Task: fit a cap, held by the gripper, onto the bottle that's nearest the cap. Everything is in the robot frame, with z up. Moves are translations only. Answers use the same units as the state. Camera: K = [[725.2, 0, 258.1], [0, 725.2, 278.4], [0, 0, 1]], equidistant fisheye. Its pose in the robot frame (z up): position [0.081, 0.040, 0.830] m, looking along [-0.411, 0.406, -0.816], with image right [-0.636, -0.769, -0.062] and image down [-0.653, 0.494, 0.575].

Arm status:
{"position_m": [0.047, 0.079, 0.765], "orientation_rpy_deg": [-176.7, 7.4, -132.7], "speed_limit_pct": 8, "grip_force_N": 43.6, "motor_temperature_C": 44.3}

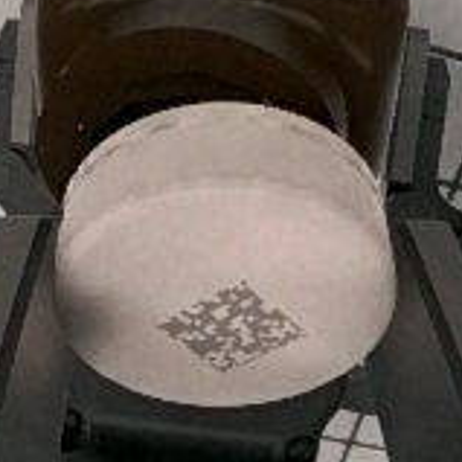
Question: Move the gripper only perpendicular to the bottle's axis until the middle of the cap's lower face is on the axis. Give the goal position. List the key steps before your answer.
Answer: Now at [0.047, 0.079, 0.765]
Move by [0.004, 0.005, 0.000]
x: 0.047 + 0.004 = 0.051
y: 0.079 + 0.005 = 0.084
z: 0.765 + 0.000 = 0.765
So: [0.051, 0.084, 0.765]
